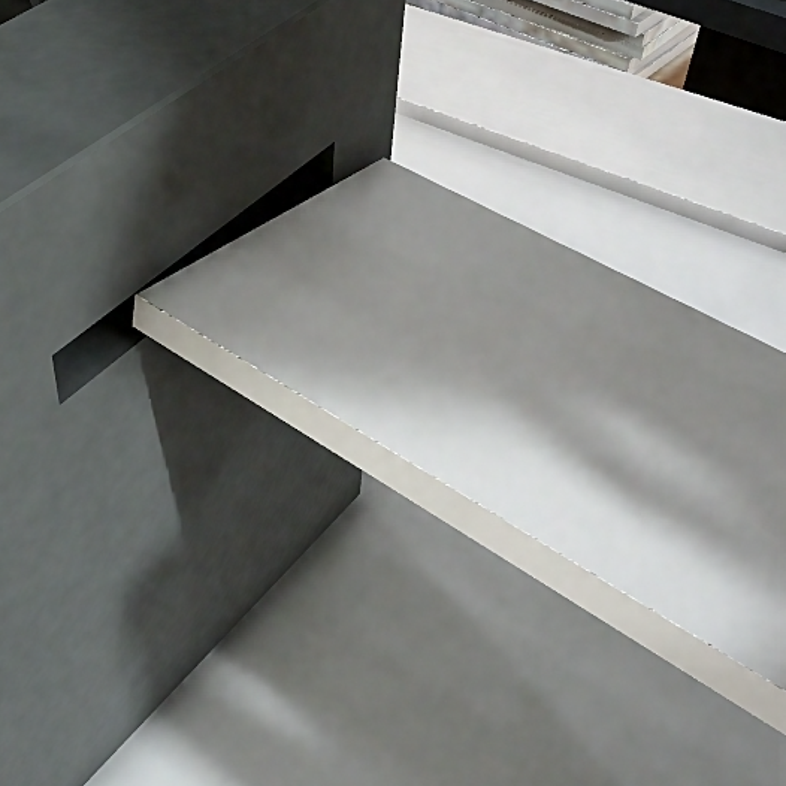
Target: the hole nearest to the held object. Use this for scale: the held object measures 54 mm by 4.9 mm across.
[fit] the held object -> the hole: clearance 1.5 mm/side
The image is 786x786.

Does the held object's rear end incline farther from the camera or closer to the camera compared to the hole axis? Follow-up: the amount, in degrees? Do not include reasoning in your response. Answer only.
1° farther
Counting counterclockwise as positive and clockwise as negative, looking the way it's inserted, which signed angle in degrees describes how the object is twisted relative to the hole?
-8°
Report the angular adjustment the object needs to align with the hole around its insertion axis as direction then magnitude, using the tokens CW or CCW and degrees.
CCW 8
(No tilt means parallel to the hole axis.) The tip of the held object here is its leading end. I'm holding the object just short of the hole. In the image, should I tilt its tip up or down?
Down
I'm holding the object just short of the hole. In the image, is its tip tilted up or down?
Up
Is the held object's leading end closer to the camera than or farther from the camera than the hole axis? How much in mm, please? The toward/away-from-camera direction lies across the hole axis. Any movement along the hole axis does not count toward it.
10.1 mm farther
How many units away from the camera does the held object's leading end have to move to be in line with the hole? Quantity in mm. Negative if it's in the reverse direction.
-10.1
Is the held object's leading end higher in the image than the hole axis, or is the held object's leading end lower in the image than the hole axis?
Higher
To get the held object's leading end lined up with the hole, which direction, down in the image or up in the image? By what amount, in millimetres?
6.7 mm down
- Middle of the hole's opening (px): (208, 262)
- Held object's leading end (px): (269, 234)
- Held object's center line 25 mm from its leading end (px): (423, 317)
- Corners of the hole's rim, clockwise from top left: (51, 355), (334, 141), (332, 189), (59, 405)
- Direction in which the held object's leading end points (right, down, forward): [-0.76, -0.50, 0.42]
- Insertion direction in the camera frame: [-0.78, -0.43, 0.45]
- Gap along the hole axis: 1.0 mm
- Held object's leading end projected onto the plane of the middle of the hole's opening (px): (263, 231)
